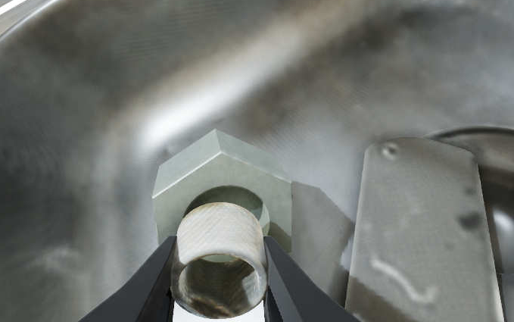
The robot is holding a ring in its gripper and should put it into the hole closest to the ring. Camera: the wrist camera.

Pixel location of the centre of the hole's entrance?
(226, 226)
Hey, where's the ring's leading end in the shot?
(219, 235)
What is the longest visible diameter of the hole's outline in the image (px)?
89 px
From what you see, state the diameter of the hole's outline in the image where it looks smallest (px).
78 px
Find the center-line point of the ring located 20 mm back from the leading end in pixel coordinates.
(219, 286)
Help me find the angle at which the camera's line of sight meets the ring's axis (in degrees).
43°
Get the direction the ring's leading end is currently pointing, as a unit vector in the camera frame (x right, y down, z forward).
[-0.03, -0.39, 0.92]
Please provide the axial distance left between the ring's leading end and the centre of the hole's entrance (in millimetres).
5.0 mm
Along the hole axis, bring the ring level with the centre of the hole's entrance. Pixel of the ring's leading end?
(218, 227)
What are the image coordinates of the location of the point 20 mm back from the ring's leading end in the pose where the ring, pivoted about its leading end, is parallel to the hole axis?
(225, 276)
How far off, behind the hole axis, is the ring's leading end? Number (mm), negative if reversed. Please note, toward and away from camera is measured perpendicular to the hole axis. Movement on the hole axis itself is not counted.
0.0
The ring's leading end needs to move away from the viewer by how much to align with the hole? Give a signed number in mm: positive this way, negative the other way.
0.0
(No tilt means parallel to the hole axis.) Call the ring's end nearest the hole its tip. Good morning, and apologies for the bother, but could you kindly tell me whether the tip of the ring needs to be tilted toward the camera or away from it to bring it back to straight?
Away
